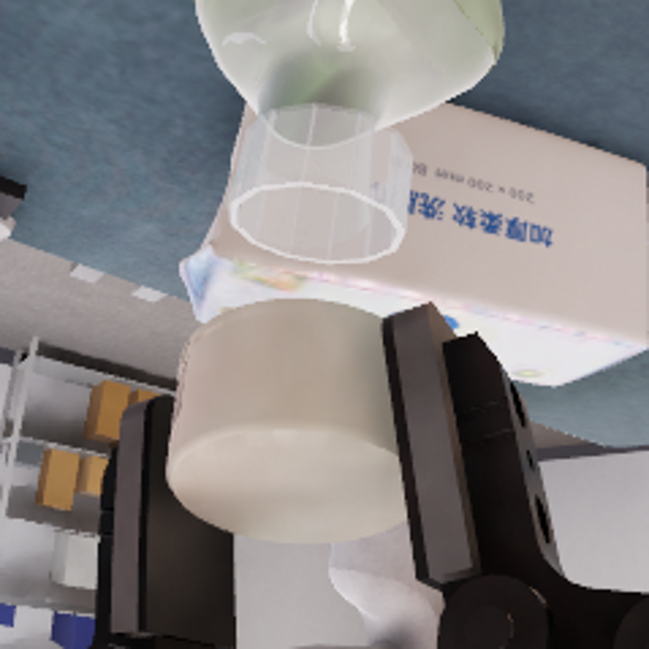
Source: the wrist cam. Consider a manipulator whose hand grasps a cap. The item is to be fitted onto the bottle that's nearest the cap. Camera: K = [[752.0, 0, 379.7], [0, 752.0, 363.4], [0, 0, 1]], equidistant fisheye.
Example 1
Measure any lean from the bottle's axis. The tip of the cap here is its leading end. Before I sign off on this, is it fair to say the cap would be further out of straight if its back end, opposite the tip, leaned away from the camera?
No
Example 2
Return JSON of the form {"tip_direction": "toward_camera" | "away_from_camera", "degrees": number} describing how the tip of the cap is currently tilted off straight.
{"tip_direction": "away_from_camera", "degrees": 21}
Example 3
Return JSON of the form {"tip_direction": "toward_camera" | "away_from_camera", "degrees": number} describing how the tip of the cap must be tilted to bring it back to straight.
{"tip_direction": "toward_camera", "degrees": 21}
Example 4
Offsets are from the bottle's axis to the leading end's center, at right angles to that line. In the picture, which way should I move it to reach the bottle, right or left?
left
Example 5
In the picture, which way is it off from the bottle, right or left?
right
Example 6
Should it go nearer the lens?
No
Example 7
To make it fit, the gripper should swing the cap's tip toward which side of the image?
Right
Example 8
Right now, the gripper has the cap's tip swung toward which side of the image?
Left
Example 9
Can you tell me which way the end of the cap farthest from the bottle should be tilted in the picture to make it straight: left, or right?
Left
